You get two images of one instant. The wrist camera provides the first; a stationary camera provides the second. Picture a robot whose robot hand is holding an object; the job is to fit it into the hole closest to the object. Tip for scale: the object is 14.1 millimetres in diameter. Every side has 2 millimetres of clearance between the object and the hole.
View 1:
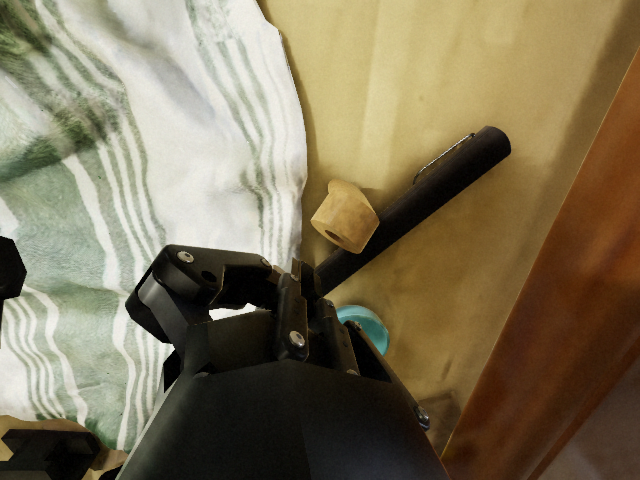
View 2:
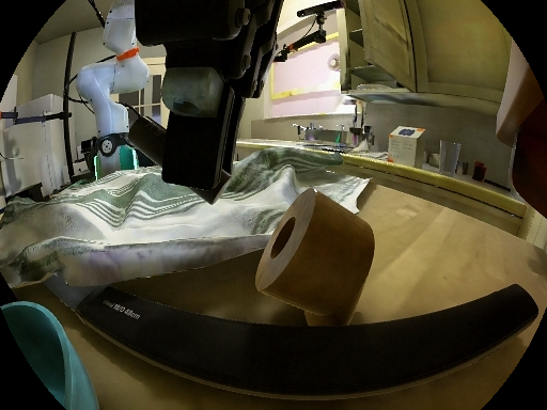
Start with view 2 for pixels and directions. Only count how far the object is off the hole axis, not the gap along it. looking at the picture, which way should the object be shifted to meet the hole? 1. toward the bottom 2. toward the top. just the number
1
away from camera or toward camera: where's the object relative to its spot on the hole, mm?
away from camera, 5 mm
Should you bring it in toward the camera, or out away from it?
In toward the camera
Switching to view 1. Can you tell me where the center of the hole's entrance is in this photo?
[334, 237]
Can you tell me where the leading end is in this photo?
[307, 264]
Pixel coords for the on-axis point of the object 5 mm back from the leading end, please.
[303, 270]
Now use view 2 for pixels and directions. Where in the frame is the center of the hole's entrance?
[282, 237]
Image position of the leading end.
[223, 191]
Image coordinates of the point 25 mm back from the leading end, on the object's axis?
[176, 157]
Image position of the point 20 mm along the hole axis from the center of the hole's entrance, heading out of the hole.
[235, 211]
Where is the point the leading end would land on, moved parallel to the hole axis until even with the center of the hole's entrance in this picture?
[284, 226]
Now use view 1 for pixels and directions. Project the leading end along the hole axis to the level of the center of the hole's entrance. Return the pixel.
[328, 231]
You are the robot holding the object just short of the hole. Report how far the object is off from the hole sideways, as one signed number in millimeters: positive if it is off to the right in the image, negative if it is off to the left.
-6 mm
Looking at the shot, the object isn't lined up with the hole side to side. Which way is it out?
Left
